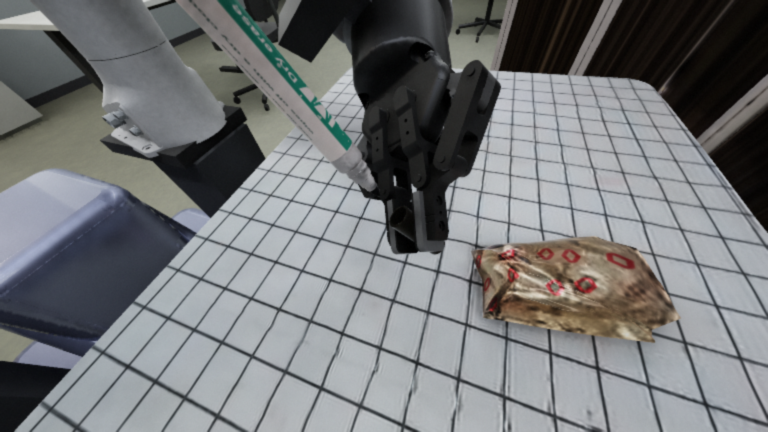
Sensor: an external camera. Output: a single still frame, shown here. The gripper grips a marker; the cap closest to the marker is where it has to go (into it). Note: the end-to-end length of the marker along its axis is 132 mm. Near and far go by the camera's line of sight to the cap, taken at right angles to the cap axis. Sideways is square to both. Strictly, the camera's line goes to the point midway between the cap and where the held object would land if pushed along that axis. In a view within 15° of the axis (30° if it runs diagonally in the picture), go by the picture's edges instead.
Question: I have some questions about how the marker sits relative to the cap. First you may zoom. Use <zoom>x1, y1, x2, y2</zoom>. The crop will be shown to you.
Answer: <zoom>330, 140, 430, 240</zoom>
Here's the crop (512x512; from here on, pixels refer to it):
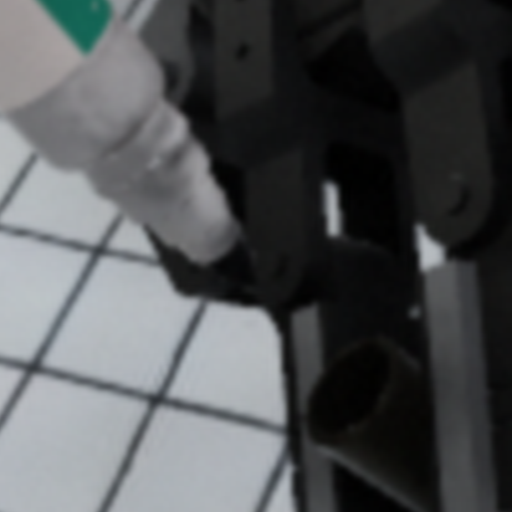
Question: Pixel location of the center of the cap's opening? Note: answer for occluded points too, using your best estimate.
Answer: [349, 389]
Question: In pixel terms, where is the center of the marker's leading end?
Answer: [254, 285]
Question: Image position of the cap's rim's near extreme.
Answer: [373, 408]
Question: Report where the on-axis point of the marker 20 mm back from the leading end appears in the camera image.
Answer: [151, 169]
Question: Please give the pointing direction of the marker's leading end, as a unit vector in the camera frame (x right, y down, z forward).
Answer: [0.55, 0.58, 0.61]
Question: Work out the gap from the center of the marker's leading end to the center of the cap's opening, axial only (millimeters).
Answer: 18.2
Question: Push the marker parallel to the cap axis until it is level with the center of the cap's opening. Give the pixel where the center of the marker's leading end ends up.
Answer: [355, 365]
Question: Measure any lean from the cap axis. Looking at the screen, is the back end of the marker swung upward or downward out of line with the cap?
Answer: upward
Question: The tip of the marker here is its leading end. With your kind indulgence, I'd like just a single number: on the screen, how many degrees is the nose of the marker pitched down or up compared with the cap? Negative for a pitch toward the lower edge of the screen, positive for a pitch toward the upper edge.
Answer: -8°
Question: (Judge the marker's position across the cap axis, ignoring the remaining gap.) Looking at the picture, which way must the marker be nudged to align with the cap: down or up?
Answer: Down
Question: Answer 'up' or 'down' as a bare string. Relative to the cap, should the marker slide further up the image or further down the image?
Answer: down
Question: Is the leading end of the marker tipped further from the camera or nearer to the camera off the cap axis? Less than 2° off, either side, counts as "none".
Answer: Further
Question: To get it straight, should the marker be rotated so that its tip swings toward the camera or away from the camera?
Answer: Toward the camera
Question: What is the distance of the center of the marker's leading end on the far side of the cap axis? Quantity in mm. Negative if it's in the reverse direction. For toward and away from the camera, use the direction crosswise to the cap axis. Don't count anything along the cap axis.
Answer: 2.3
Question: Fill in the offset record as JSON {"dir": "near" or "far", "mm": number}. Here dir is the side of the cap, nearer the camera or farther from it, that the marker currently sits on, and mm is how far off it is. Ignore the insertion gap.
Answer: {"dir": "far", "mm": 2.3}
